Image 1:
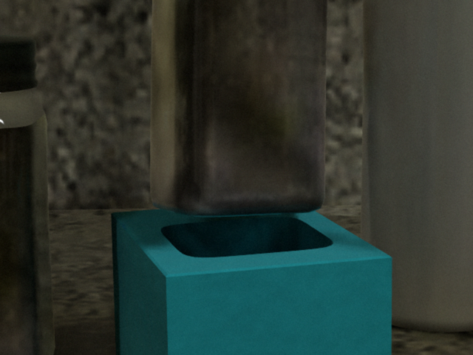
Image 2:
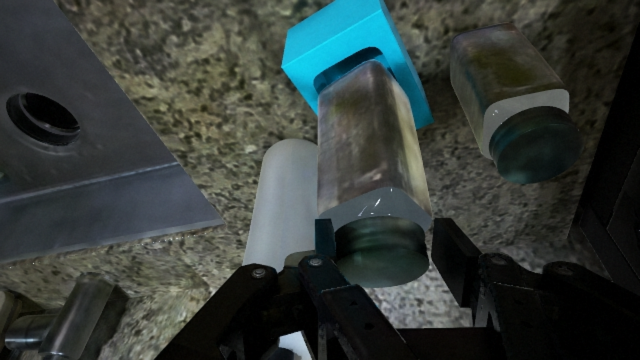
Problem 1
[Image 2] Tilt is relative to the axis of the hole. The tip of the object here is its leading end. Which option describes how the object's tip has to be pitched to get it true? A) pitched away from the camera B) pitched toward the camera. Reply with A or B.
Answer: A
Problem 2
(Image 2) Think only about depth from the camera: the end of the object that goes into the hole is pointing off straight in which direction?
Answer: Toward the camera
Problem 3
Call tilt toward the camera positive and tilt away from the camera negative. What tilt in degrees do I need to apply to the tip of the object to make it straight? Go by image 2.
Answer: -7°
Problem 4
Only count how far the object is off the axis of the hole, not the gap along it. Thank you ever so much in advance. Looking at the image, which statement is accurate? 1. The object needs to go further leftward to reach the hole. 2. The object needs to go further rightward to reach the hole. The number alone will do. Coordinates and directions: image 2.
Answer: 1
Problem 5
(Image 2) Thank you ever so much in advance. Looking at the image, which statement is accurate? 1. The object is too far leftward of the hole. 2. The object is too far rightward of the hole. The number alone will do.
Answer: 2
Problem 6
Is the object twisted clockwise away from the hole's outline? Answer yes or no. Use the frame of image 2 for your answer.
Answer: No
